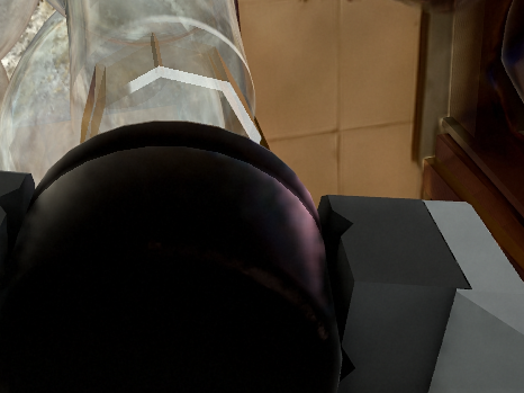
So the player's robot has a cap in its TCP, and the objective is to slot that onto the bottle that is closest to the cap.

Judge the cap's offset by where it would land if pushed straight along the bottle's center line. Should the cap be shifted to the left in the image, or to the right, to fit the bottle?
It should be shifted to the right.
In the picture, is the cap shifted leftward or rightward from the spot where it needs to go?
It's shifted leftward.
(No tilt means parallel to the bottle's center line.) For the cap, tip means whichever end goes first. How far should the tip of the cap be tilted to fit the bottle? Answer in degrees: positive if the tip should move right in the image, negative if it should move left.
-9°
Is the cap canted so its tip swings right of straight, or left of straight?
Right
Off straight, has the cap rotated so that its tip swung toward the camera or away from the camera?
Toward the camera
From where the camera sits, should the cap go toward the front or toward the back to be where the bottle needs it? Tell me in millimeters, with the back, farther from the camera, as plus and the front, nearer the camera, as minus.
+2.4 mm
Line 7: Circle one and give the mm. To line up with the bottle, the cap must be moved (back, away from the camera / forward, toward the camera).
Back, away from the camera, 2.4 mm
